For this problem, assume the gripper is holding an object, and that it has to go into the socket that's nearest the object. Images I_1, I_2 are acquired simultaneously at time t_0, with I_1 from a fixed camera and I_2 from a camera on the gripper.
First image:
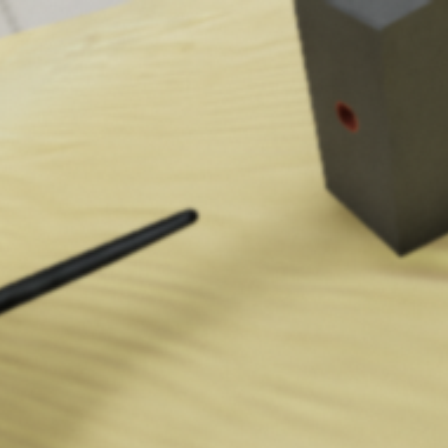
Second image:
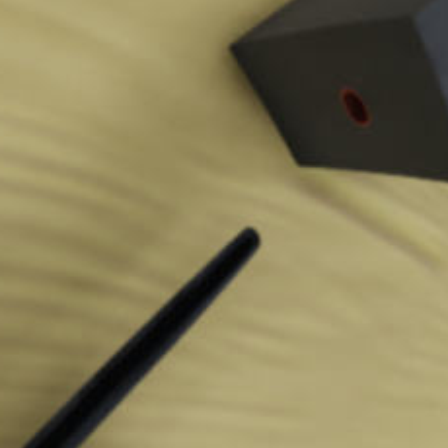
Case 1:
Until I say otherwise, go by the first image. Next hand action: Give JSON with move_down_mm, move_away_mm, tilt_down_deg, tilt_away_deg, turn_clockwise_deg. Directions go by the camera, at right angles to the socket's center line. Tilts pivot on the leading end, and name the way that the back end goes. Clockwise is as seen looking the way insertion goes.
{"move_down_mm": -2.9, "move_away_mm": 3.4, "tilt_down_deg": 4, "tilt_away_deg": -1, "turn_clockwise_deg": 0}
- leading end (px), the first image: (197, 213)
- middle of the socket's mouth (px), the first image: (346, 116)
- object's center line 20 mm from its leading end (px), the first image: (103, 254)
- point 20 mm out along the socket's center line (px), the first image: (254, 165)
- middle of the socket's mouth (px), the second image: (355, 107)
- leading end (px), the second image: (256, 233)
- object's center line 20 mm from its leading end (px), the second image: (179, 311)
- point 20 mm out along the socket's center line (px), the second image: (297, 163)
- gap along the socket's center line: 0.034 m
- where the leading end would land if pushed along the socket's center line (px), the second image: (361, 126)
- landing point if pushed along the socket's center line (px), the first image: (358, 128)
